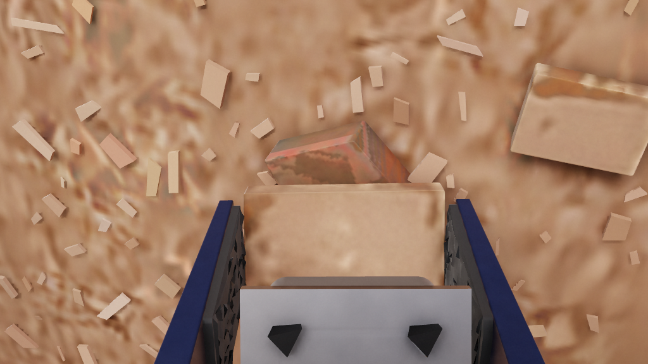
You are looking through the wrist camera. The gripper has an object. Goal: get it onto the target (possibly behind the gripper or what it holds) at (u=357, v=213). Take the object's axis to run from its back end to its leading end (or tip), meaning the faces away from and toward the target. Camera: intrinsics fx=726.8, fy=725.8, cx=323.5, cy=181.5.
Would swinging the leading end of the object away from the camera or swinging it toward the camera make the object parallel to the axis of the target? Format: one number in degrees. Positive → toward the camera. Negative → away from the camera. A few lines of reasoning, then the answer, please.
Leading end at x=343, y=241
10 mm back along its center line: x=344, y=254
If it were straight, that would be at x=334, y=262
The difference has a component of 9.7 px toward the camera
At about 2.91 px/mm, that's 9.7 / 2.91 = 3.3 mm
Its back end leans asin(3.3 / 10) = 19° that way, so its leading end points away from the camera
Answer: 19
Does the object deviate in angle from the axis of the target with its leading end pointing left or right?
Left
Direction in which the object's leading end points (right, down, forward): [0.01, -0.25, 0.97]
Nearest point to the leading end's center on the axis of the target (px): x=346, y=240
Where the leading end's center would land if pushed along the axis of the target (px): x=355, y=215
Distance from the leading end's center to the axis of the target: 0.9 mm
